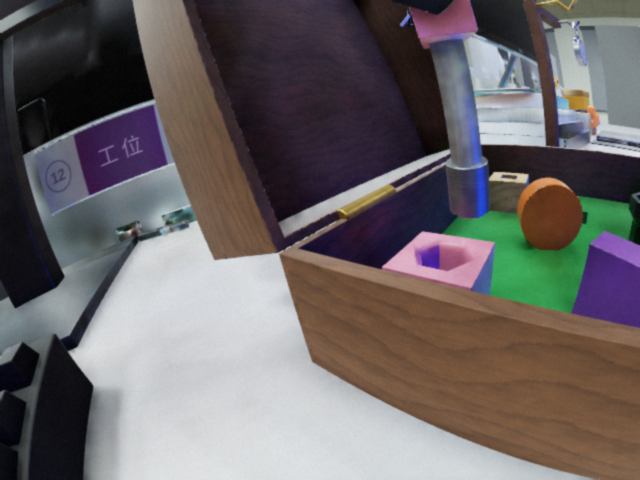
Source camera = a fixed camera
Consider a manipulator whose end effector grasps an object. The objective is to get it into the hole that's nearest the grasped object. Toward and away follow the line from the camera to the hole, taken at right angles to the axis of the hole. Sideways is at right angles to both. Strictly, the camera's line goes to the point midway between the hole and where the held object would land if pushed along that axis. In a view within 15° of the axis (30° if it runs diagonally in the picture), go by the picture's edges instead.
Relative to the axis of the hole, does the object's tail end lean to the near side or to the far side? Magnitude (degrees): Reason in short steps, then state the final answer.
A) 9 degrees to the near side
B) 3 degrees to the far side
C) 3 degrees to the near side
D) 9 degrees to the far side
If it were straight, the object would be seen about 71° from end-on
It's seen about 62° from end-on
Its tail end leans 71 - 62 = 9° to the near side, so its bottom points to the far side
Final answer: A
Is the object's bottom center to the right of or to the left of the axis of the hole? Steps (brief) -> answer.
Bottom at [469, 209], hole at [442, 254]
Gap along the axis ≈ 12.1 mm
Pushed straight in, it lands at [469, 248]
Its miss has a component of 26.4 px right
Scale that way ≈ 3.34 px/mm
Offset = 26.4 / 3.34 = 7.9 mm
Final answer: Right
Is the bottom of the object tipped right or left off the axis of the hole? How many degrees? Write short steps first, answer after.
Bottom at [469, 209]
30 mm back along its center line: [457, 98]
If it were straight, that would be at [460, 97]
The difference has a component of 3.8 px left
At about 3.92 px/mm, that's 3.8 / 3.92 = 1.0 mm
Its tail end leans asin(1.0 / 30) = 2° that way, so its bottom points right
Final answer: Right, 2 degrees
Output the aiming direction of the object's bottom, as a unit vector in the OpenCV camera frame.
[0.29, 0.83, 0.48]
